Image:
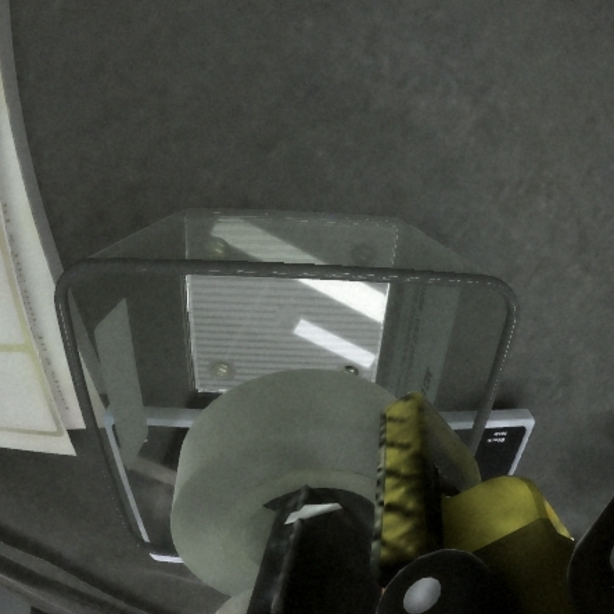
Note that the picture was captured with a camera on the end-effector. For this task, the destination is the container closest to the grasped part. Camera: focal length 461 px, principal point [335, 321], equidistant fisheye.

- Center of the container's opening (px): [282, 459]
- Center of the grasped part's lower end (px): [302, 472]
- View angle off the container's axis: 46°
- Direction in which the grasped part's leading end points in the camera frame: [-0.17, -0.40, 0.90]
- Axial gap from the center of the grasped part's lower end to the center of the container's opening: 9.3 mm
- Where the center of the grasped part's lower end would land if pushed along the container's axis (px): [301, 444]
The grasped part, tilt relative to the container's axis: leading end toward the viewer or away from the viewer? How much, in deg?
Away, 5°
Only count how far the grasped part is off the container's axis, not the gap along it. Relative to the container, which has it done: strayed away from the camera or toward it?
toward
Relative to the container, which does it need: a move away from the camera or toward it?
away
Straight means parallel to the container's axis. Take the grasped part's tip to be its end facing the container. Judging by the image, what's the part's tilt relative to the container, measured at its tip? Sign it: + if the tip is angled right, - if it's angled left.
-5°
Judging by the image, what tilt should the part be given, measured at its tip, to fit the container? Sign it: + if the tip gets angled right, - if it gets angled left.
5°
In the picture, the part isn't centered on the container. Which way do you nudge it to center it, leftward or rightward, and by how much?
Leftward, 4.5 mm
